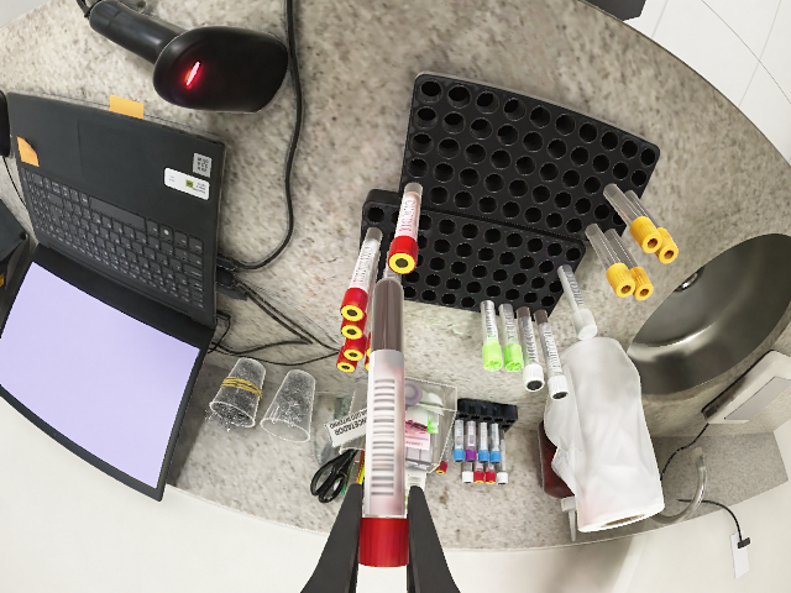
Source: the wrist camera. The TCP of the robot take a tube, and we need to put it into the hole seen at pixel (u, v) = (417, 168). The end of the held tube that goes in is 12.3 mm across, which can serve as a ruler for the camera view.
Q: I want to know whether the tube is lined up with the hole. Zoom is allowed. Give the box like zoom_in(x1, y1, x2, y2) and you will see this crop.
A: zoom_in(220, 130, 520, 430)
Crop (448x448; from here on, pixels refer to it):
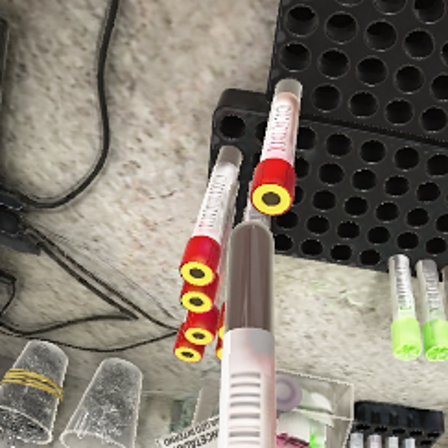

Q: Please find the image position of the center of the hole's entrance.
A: [294, 57]

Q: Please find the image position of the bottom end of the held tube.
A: [251, 225]

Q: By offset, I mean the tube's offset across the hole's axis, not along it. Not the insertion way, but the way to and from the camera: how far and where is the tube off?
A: 5.1 mm too far from the camera

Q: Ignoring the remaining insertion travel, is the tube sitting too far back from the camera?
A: Yes.

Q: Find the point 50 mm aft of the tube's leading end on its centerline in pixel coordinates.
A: [247, 396]

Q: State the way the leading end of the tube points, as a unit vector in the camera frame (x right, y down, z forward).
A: [0.01, -0.81, 0.59]

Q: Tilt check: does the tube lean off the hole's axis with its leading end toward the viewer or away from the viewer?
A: Toward

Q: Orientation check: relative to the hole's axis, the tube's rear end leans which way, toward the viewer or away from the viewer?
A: Away

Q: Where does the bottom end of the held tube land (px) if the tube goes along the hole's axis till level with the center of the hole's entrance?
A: [282, 65]

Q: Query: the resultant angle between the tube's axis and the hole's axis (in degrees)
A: 12°
